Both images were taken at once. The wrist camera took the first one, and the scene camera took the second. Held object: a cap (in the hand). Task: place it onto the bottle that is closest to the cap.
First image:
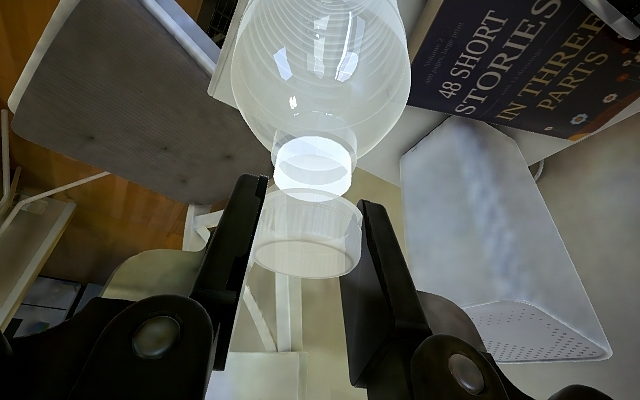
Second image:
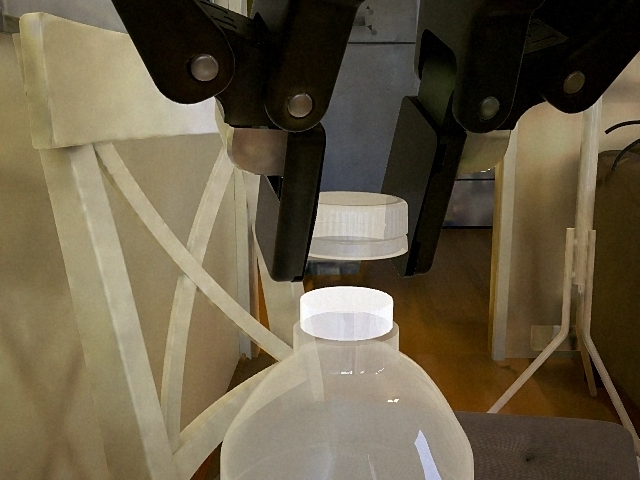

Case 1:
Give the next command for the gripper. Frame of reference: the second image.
It's lined up and straight, so slide it straight on.
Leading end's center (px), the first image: [308, 219]
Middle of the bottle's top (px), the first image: [312, 181]
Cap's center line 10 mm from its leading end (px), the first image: [304, 256]
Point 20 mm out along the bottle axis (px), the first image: [306, 247]
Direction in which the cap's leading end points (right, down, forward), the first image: [0.08, -0.83, 0.54]
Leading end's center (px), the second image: [347, 247]
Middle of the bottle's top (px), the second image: [346, 298]
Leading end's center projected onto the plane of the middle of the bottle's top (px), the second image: [347, 298]
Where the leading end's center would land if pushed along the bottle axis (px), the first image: [311, 180]
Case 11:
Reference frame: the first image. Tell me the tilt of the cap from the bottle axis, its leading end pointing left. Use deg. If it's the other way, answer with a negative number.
-1
